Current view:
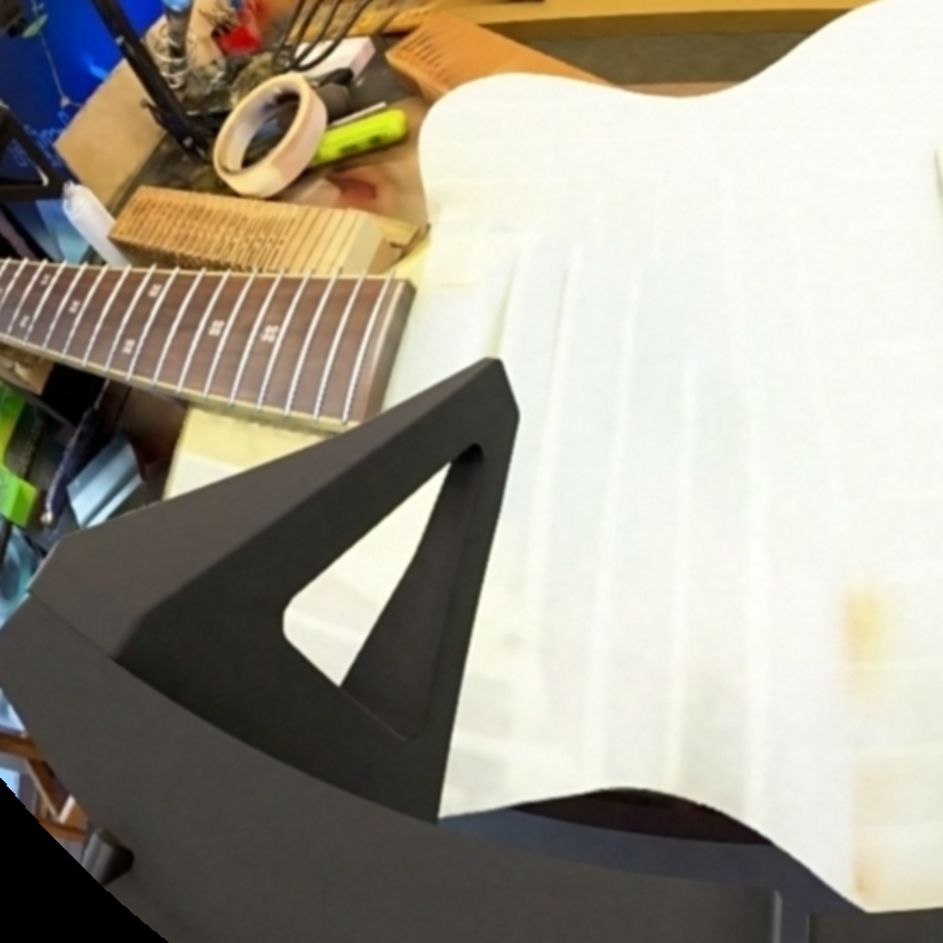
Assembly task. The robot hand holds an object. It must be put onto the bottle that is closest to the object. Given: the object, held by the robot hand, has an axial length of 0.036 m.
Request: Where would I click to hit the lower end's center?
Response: [58, 192]
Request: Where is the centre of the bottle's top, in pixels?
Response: [65, 186]
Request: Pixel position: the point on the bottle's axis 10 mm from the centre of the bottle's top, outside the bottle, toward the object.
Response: [58, 177]
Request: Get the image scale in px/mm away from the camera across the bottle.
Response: 0.5
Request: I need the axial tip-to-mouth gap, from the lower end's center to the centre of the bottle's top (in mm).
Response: 2 mm
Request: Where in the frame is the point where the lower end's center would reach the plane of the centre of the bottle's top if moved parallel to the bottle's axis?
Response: [59, 194]
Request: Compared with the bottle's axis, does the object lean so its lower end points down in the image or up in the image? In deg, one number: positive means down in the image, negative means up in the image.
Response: 3
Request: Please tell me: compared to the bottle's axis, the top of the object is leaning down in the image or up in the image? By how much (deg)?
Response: up, 3 deg
